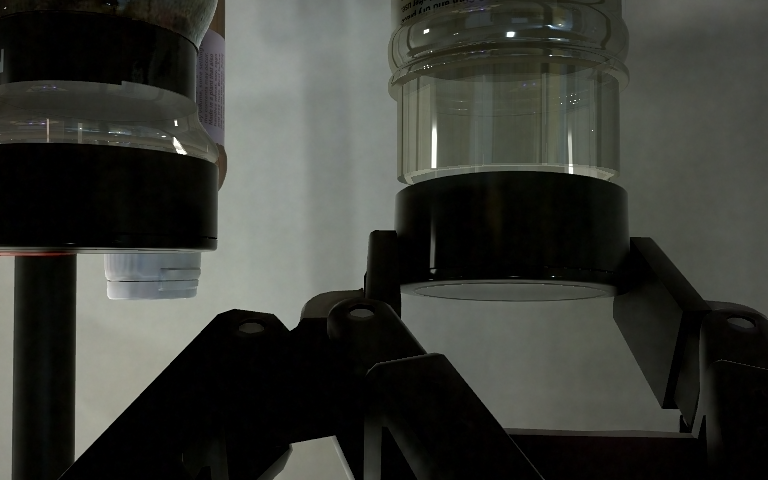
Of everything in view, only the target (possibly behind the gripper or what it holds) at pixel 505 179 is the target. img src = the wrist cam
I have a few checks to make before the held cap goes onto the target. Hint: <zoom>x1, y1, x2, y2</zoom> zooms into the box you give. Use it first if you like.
<zoom>350, 100, 710, 460</zoom>
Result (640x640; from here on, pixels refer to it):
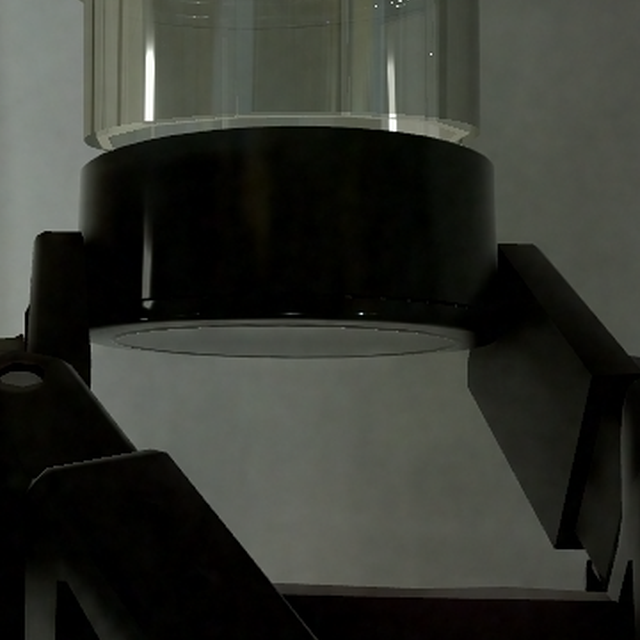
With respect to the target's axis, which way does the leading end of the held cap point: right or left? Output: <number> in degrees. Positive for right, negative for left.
0
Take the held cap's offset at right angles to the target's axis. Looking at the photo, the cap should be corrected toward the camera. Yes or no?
Yes
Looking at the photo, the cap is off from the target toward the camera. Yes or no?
No
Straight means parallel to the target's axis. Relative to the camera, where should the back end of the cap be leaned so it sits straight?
Away from the camera
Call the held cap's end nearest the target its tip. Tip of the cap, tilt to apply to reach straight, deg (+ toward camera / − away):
7°
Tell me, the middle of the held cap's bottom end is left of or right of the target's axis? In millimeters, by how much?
0 mm
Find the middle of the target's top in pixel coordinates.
(277, 141)
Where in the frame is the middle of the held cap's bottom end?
(281, 178)
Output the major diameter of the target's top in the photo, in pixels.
376 px
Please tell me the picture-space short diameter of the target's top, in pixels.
45 px
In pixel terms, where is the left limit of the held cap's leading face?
(81, 180)
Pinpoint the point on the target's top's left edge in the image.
(94, 144)
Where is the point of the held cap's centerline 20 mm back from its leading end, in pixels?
(281, 326)
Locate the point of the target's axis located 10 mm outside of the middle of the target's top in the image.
(277, 217)
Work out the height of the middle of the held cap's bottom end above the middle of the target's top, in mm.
5 mm
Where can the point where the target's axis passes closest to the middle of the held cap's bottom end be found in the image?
(277, 175)
